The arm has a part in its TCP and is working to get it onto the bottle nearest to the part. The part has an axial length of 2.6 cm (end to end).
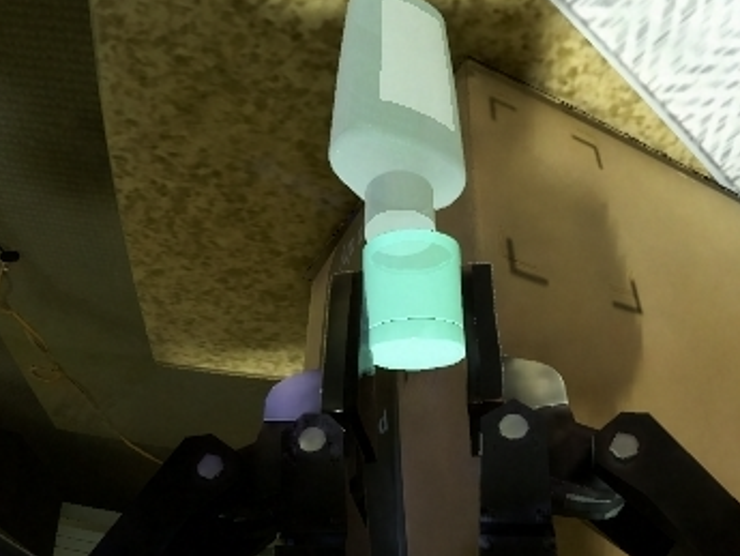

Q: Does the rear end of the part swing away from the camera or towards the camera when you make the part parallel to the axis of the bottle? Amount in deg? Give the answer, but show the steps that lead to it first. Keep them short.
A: If it were straight, the part would be seen about 51° from end-on
It's seen about 64° from end-on
Its rear end leans 64 - 51 = 13° away from the camera, so its leading end points towards the camera
Answer: Towards, 13 degrees
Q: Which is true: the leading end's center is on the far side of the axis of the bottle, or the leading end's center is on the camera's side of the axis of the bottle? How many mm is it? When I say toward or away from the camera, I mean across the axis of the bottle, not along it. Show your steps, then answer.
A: Leading end at [411, 251], bottle at [400, 233]
Gap along the axis ≈ 8.4 mm
Pushed straight on, it lands at [410, 223]
Its miss has a component of 9.4 px towards the camera
Scale that way ≈ 2.69 px/mm
Offset = 9.4 / 2.69 = 3.5 mm
Answer: Camera's side, 3.5 mm
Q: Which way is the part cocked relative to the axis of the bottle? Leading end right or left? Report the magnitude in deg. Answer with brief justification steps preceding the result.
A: Leading end at [411, 251]
20 mm back along its center line: [414, 332]
If it were straight, that would be at [414, 323]
The difference has a component of 0.4 px right
At about 4.63 px/mm, that's 0.4 / 4.63 = 0.1 mm
Its rear end leans asin(0.1 / 20) = 0° that way
Answer: 0 degrees
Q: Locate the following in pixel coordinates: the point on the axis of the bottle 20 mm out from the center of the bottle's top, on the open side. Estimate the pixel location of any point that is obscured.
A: [401, 300]
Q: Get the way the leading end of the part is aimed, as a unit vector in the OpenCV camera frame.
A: [-0.08, -0.82, 0.57]
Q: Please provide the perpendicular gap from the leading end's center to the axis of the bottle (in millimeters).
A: 4.3 mm
